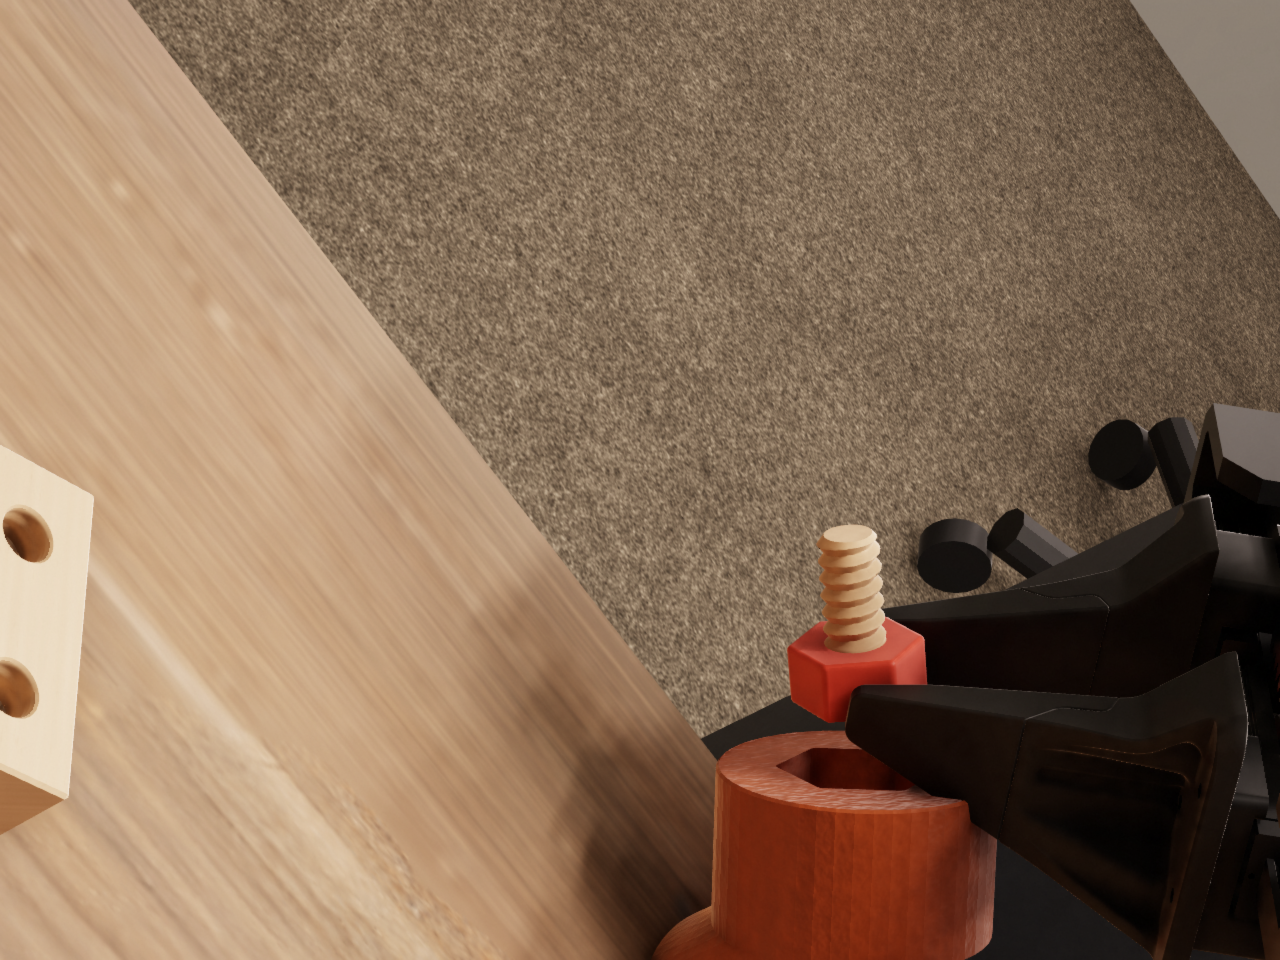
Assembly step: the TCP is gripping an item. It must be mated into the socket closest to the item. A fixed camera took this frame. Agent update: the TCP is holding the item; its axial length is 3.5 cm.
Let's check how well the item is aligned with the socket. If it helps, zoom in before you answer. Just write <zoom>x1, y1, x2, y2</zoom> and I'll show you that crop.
<zoom>600, 500, 1030, 930</zoom>
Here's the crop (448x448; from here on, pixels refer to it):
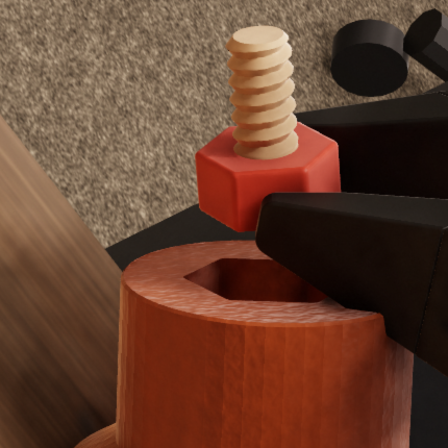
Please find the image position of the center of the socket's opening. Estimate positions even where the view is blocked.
x=268, y=280
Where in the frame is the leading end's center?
x=270, y=205
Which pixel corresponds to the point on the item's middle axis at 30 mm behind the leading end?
x=259, y=59
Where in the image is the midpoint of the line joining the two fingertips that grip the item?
x=259, y=190
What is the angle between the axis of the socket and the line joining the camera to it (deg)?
73.6 deg
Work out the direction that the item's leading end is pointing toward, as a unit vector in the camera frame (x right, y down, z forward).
[0.09, 0.94, 0.34]
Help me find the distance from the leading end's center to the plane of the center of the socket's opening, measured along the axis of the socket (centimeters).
1.48 cm
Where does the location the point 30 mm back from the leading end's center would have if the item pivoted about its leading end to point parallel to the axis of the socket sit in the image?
x=276, y=52
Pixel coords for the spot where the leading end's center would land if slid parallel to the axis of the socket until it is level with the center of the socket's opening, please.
x=267, y=279
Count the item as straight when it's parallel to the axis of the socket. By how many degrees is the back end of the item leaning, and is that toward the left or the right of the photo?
6.0°, toward the left.
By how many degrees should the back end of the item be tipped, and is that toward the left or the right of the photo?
6.0°, toward the right.
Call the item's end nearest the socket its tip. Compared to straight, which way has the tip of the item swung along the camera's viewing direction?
Away from the camera
